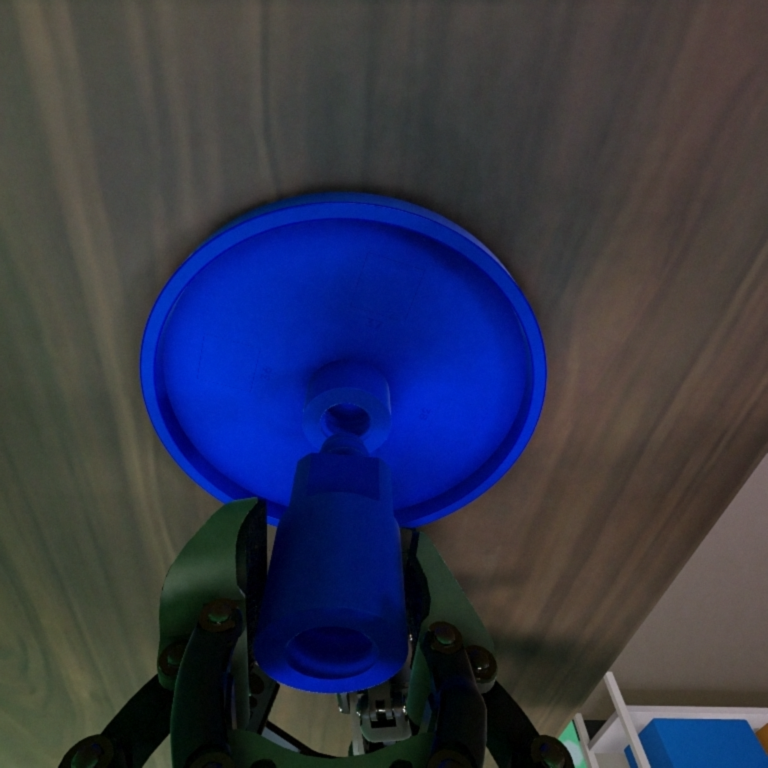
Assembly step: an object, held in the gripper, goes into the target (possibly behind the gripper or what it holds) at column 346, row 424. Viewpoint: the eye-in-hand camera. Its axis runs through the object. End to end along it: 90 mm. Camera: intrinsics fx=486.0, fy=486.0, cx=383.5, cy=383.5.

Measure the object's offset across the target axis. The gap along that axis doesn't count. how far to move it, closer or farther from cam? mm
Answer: farther, 7.6 mm
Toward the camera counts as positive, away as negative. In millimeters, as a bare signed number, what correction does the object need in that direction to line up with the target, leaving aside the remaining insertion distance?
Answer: -7.6
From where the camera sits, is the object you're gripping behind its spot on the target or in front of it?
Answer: In front
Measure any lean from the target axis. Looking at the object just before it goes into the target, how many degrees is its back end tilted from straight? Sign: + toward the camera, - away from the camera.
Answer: +2°
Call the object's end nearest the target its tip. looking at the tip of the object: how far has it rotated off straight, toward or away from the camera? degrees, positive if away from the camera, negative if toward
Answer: +2°
